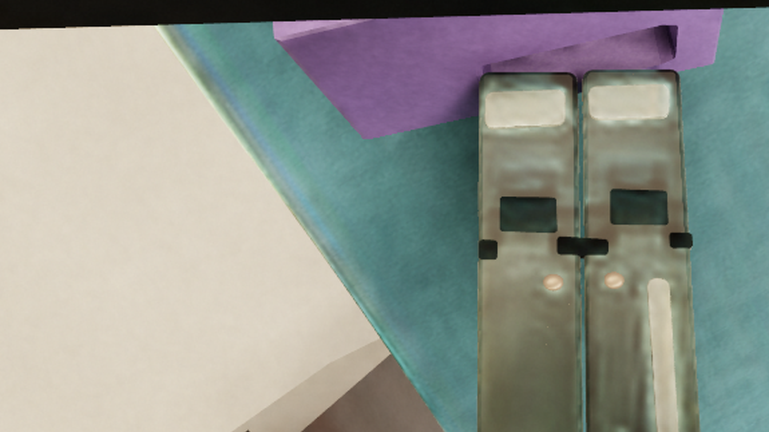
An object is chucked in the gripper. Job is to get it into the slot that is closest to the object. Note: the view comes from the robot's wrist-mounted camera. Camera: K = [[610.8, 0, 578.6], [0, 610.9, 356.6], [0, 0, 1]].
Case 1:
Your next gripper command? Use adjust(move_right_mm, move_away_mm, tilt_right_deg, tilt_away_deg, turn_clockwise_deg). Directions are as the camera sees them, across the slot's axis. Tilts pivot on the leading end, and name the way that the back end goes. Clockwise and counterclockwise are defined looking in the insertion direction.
adjust(0.6, -2.3, 9, 1, -5)

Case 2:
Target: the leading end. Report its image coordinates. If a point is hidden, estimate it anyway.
x=579, y=83

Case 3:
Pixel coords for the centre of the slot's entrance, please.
x=578, y=64

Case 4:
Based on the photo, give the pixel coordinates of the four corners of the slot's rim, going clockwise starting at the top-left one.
x=473, y=67, x=678, y=21, x=675, y=61, x=488, y=102

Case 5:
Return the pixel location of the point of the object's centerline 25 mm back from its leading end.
x=580, y=161

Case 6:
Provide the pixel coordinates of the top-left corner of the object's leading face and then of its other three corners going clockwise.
x=480, y=69, x=678, y=65, x=671, y=96, x=488, y=99

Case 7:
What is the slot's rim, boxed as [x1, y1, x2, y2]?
[473, 21, 678, 102]

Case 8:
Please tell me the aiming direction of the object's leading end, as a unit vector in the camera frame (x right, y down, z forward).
[-0.01, -0.98, 0.17]

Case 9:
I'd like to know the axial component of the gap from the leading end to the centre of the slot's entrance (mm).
4.6

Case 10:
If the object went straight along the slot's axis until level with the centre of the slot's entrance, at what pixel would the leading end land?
x=576, y=69

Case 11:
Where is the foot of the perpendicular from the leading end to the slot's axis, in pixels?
x=580, y=78

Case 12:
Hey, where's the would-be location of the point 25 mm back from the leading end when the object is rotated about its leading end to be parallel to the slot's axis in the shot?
x=594, y=160
